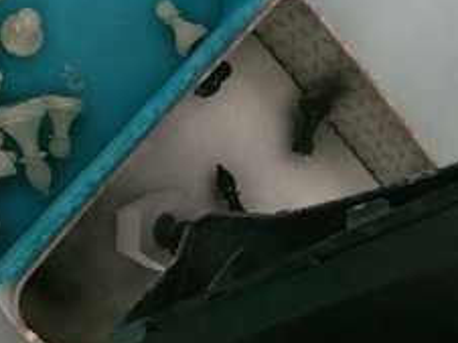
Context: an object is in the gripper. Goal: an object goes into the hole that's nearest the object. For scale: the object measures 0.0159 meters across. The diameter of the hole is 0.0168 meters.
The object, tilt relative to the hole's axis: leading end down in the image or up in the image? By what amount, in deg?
Hard to tell from this view: somewhere between 20° up and 11° down. I'd look again from closer, or from another side.
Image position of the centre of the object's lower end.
[184, 240]
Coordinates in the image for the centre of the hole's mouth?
[173, 231]
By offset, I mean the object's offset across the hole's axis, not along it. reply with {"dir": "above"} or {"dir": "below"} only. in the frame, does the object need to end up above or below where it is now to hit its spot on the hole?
{"dir": "above"}
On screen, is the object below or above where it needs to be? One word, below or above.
below
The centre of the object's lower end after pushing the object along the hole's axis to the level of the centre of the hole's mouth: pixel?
[183, 240]
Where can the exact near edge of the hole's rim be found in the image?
[153, 230]
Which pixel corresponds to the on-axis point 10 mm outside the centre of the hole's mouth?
[183, 232]
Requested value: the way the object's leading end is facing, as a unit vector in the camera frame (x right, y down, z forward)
[-0.50, 0.04, 0.86]
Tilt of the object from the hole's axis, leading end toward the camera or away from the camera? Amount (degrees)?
Unclear from this view: probably between 9° toward and 21° away. I'd look again from closer, or from another side.
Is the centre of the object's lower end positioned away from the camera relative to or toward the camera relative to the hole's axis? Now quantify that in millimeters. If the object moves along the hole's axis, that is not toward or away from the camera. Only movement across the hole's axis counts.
Away, 5 mm
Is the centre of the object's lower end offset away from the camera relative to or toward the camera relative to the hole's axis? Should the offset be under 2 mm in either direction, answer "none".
Away
